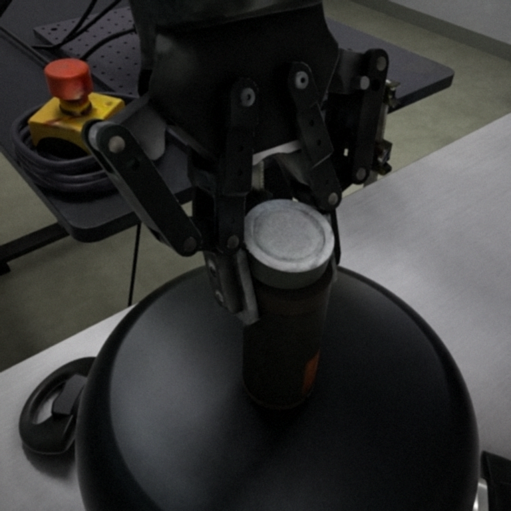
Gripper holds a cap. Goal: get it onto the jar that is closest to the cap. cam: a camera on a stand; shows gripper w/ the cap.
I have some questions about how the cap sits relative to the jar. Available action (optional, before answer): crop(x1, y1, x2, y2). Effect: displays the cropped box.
crop(190, 150, 390, 350)
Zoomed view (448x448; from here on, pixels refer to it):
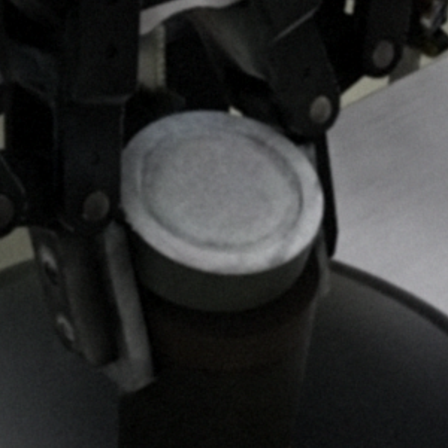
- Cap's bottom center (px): x=209, y=228
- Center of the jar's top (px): x=220, y=263
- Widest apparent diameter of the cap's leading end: 202 px
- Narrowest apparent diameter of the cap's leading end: 154 px
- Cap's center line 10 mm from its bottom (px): x=218, y=196
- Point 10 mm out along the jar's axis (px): x=224, y=226
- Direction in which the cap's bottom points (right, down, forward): [-0.13, 0.61, 0.78]
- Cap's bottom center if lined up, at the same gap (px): x=222, y=239
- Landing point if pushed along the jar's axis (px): x=207, y=251

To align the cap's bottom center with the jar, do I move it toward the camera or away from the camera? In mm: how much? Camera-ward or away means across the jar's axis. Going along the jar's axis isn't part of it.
Toward, 3.0 mm

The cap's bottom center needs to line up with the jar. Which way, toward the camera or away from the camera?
Toward

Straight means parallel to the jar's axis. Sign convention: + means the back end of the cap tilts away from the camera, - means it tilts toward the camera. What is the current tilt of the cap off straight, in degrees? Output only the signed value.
-9

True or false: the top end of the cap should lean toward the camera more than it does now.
False

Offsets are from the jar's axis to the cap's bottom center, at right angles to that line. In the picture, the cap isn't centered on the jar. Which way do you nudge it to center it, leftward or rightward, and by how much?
Rightward, 2.9 mm
